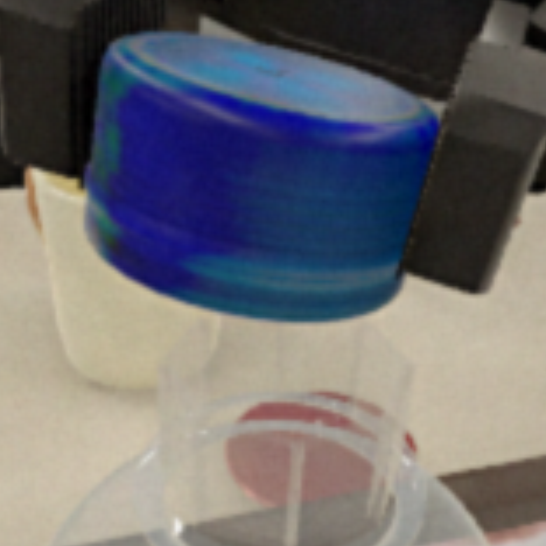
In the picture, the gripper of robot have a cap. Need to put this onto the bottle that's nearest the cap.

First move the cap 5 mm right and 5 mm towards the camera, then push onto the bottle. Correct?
Not yet. Tilt the cap's rear end 8 degrees left and 4 degrees towards the camera, pivoting on its lower end. Then make that move, and push it straight on.
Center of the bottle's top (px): x=289, y=365
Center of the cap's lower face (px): x=249, y=248
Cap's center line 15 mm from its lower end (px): x=277, y=98
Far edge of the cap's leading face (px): x=253, y=196
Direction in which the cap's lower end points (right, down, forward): [-0.23, 0.86, 0.45]
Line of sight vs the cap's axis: 68 degrees
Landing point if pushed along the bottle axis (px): x=246, y=338
